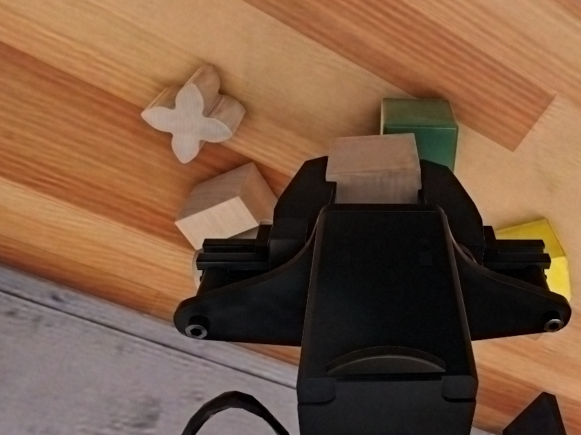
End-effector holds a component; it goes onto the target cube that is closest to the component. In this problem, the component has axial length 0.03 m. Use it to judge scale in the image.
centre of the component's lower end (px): (375, 170)
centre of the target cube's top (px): (419, 159)
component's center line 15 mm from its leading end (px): (375, 189)
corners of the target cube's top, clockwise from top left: (383, 123), (459, 126), (452, 192), (380, 191)
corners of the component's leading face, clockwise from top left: (331, 136), (413, 131), (416, 201), (339, 206)
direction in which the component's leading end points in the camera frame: [-0.08, -0.48, 0.87]
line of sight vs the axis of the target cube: 27.5 degrees
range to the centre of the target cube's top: 20.7 cm
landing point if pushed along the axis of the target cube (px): (375, 161)
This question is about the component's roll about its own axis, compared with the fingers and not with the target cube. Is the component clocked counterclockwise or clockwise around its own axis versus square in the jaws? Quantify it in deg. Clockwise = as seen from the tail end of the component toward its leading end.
5.2 degrees counterclockwise
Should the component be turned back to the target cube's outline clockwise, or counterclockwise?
clockwise
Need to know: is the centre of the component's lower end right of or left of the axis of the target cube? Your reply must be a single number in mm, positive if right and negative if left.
-16.8
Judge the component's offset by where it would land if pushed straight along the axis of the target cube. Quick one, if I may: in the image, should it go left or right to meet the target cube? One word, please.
right
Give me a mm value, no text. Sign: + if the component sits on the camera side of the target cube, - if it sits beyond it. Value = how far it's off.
1.3
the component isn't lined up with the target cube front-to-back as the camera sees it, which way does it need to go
back, away from the camera
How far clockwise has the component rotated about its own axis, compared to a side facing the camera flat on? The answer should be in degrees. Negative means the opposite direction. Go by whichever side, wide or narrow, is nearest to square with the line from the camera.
-3.0
